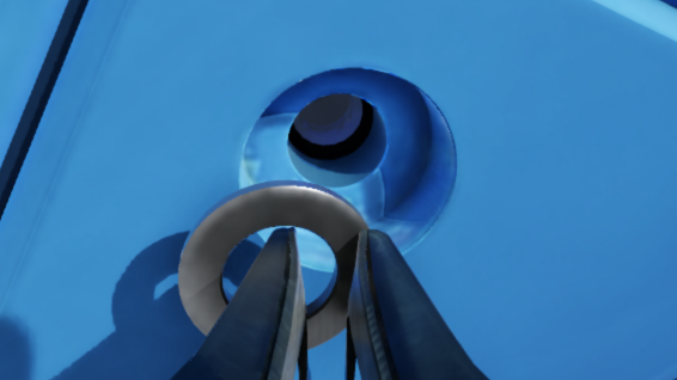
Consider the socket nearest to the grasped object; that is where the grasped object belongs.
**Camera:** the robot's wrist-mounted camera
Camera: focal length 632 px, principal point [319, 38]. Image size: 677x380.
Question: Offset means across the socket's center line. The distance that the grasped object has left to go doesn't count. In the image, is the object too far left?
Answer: Yes
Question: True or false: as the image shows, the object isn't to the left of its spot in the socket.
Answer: False
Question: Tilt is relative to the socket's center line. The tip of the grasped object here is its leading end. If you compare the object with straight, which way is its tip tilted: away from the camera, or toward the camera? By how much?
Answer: Toward the camera, 5 degrees
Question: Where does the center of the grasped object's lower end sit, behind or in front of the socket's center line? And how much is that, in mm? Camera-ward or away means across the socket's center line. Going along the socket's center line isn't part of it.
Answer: Behind, 2.7 mm
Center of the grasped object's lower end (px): [279, 266]
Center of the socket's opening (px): [350, 172]
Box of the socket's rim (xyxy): [240, 68, 456, 271]
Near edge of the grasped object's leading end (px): [256, 182]
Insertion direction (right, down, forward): [-0.12, -0.22, 0.97]
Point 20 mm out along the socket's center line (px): [372, 228]
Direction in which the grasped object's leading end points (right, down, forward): [-0.15, -0.29, 0.95]
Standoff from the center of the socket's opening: 19.3 mm
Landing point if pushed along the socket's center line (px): [273, 206]
